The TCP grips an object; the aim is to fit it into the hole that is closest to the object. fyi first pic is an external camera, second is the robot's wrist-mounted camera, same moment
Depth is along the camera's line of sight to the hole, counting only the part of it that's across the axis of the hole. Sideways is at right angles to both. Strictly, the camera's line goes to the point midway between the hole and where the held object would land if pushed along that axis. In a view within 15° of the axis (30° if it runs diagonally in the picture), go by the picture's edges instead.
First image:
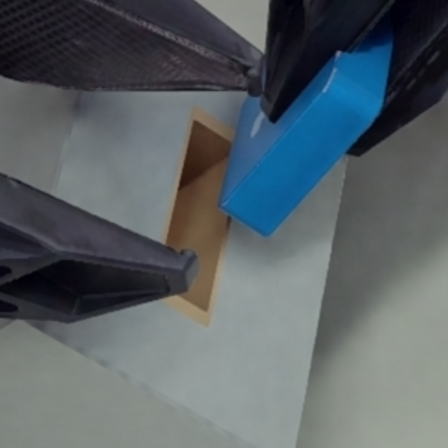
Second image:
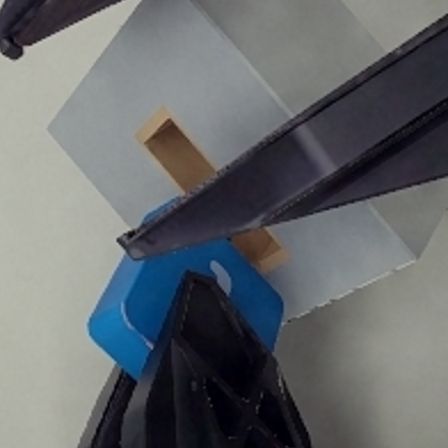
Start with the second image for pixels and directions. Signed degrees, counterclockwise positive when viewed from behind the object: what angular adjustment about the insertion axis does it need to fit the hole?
+9

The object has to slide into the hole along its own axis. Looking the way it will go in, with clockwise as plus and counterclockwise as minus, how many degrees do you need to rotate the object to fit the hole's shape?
-9°

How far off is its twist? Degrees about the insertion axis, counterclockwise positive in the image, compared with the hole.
-9

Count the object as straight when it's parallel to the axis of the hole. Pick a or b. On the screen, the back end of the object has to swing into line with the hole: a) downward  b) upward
b

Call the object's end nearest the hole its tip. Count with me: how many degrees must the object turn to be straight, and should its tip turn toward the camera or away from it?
5 degrees, toward the camera.

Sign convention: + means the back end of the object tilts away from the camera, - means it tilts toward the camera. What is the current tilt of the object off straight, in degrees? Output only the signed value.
-5

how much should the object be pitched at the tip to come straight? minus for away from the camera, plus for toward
+5°

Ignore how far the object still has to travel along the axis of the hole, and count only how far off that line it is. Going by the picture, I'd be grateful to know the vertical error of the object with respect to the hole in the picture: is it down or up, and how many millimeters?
Down, 9.6 mm

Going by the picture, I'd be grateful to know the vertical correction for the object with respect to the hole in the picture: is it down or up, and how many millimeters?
Up, 9.6 mm
